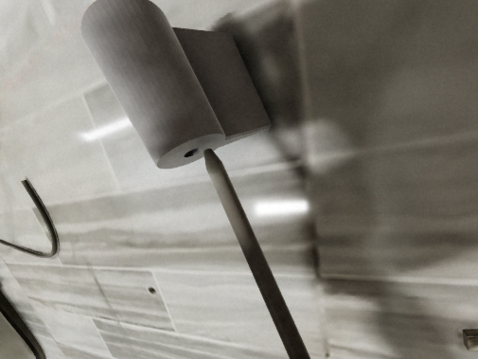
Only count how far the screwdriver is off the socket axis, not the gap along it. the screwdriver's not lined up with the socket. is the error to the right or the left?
to the right
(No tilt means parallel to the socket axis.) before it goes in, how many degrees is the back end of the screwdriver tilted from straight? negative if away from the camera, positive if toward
+15°
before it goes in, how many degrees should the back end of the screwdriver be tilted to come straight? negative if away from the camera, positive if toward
-15°
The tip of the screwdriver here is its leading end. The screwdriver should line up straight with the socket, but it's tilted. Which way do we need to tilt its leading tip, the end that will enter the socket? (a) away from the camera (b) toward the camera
b
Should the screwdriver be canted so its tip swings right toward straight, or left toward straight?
Left
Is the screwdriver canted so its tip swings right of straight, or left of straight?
Right
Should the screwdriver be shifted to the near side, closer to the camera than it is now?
No
